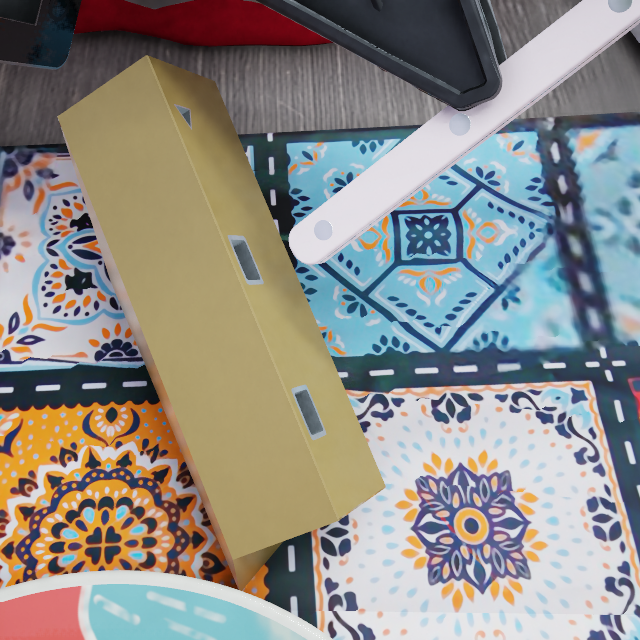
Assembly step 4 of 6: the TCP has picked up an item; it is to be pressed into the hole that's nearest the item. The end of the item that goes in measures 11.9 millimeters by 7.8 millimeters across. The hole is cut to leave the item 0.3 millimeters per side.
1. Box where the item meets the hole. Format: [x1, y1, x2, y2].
[210, 120, 460, 370]
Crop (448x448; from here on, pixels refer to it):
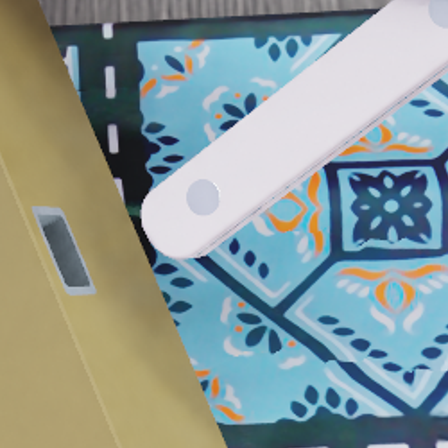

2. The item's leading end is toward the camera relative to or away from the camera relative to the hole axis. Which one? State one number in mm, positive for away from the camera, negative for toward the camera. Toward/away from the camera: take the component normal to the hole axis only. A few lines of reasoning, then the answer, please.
Leading end at (157, 239), hole at (64, 250)
Gap along the axis ≈ 14.1 mm
Pushed straight in, it lands at (85, 277)
Its miss has a component of 5.7 px away from the camera
Scale that way ≈ 2.72 px/mm
Offset = 5.7 / 2.72 = 2.1 mm
=> 2.1

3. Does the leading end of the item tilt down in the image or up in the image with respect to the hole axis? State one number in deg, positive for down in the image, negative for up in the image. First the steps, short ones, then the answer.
Leading end at (157, 239)
50 mm back along its center line: (416, 39)
If it were straight, that would be at (444, 89)
The difference has a component of 56.7 px up in the image
At about 7.03 px/mm, that's 56.7 / 7.03 = 8.1 mm
Its back end leans asin(8.1 / 50) = 9° that way, so its leading end points down in the image
=> 9

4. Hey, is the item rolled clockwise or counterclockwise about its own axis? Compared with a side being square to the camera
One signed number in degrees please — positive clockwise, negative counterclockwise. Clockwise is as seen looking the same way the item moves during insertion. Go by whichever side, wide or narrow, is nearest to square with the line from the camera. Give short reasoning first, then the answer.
Across its leading end, its midline runs from (142, 216) to (173, 262)
Square to the camera, that would run from (140, 217) to (175, 262)
So it's rolled about 12° clockwise
=> 12
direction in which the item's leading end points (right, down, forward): [-0.75, 0.54, 0.37]
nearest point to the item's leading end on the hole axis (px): (137, 211)
